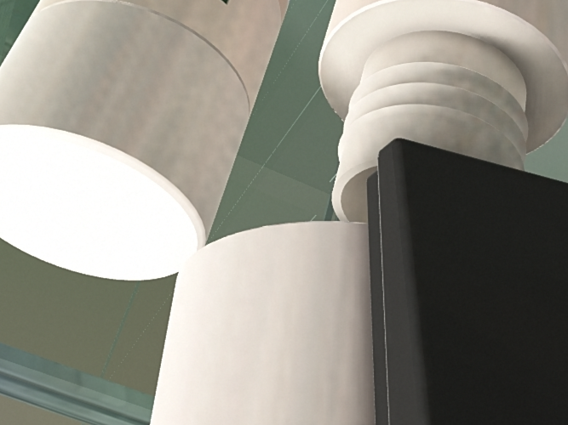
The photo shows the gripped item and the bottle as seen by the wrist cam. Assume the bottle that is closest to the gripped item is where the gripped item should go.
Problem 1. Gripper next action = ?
Swing the gripped item's back end 8 degrees left and 5 degrees closer to the camera, pivoting on its leading end. Move the gripped item 7.1 mm right and 10.2 mm farther from the camera. Then slide it straight on.
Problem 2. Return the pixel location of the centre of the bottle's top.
(421, 213)
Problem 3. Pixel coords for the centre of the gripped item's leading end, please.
(348, 298)
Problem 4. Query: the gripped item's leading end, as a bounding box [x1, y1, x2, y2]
[177, 219, 518, 357]
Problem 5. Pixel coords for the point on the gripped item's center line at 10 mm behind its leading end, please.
(342, 381)
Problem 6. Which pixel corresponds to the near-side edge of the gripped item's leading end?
(360, 220)
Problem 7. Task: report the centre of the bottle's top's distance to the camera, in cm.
13.3 cm
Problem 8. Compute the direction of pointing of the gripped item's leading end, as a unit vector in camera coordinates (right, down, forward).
[0.04, -0.82, 0.57]
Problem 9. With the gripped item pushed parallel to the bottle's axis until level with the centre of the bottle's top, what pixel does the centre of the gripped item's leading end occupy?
(378, 161)
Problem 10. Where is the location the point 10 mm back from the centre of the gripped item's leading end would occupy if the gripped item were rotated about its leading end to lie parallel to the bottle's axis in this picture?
(331, 377)
